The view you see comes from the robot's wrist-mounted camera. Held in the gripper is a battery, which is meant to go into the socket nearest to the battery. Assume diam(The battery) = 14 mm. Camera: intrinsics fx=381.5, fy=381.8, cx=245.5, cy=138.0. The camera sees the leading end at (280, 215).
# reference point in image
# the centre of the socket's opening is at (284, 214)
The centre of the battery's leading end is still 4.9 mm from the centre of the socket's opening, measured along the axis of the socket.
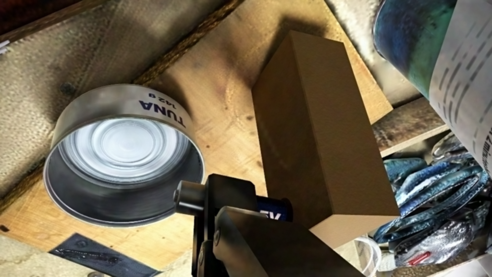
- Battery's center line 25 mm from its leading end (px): (230, 205)
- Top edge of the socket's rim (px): (284, 197)
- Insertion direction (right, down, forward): [0.92, 0.10, 0.39]
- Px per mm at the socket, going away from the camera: 1.0
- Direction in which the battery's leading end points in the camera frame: [0.94, 0.22, 0.27]
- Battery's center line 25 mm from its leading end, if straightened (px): (231, 214)
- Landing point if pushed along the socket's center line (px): (290, 215)
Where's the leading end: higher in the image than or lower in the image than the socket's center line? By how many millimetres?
0.3 mm lower
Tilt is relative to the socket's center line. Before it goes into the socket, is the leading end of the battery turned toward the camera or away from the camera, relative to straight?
toward
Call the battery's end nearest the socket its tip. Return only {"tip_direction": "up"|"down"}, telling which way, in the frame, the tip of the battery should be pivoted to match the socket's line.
{"tip_direction": "up"}
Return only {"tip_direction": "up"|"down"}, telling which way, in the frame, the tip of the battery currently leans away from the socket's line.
{"tip_direction": "down"}
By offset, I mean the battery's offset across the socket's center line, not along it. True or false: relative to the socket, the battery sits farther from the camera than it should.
False
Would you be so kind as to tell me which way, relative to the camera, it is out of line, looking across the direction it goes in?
Toward the camera
